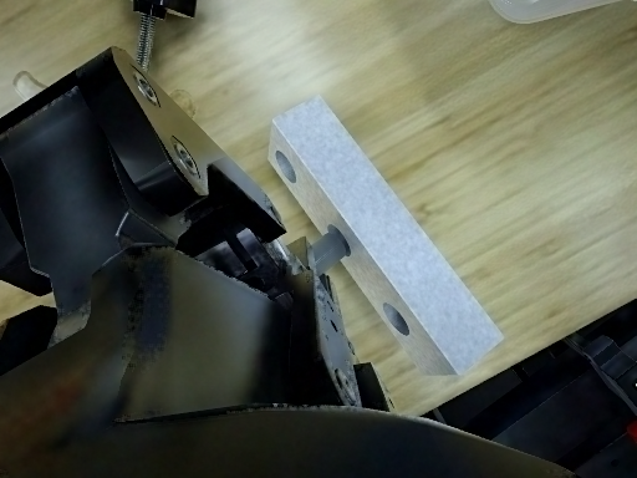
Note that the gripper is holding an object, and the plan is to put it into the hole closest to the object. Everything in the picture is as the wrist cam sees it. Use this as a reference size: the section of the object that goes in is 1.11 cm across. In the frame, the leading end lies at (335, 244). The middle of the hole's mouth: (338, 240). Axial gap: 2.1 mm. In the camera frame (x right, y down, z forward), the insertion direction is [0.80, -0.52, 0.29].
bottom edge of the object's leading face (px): (344, 256)

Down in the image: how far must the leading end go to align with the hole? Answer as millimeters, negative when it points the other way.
-1
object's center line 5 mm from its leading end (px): (326, 251)

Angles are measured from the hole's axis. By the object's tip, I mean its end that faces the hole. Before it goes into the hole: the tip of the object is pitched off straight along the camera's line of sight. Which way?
Away from the lens

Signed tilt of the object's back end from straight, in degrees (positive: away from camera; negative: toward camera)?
-10°
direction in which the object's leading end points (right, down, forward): [0.70, -0.55, 0.46]
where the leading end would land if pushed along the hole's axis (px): (340, 241)

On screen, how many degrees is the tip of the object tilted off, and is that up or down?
5°, up
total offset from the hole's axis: 1 mm
